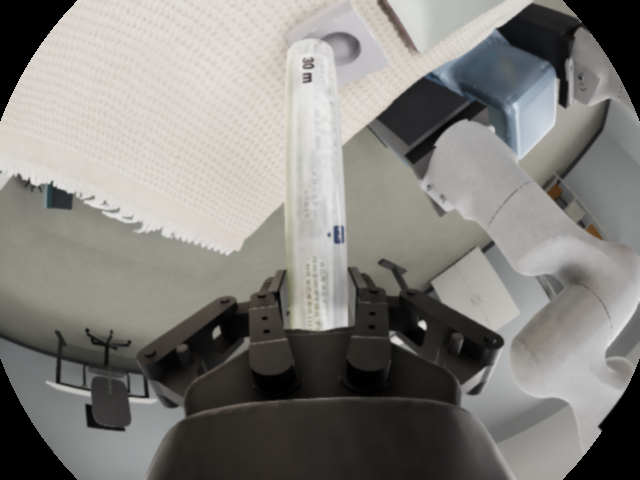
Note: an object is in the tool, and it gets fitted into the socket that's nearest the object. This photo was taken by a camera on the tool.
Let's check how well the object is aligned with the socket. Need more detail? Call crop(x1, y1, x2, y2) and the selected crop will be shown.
crop(220, 0, 460, 240)
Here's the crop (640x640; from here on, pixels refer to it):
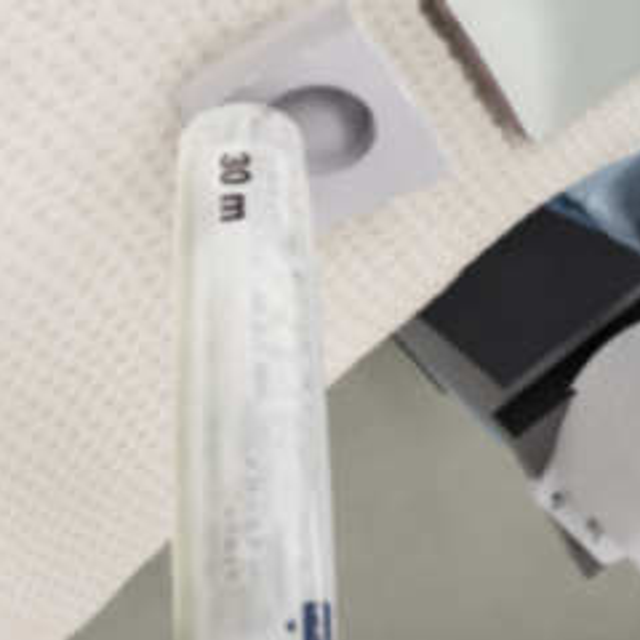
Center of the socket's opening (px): (316,132)
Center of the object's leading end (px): (240,142)
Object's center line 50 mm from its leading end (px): (244,267)
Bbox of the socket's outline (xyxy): [256, 85, 376, 175]
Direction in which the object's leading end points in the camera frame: [-0.03, -1.00, -0.02]
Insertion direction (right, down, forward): [-0.05, -0.98, 0.19]
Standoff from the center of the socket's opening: 10.5 mm
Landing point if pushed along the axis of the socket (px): (239,125)
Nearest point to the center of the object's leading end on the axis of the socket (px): (320,149)
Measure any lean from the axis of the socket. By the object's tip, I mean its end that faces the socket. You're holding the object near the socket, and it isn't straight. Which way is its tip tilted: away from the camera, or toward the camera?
toward
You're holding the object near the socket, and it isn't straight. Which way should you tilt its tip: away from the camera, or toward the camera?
away
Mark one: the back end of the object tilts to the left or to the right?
left
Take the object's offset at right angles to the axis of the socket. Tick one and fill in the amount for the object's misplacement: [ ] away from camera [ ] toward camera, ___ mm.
Toward camera, 6.2 mm
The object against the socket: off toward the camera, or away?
toward the camera
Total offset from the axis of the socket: 24.5 mm
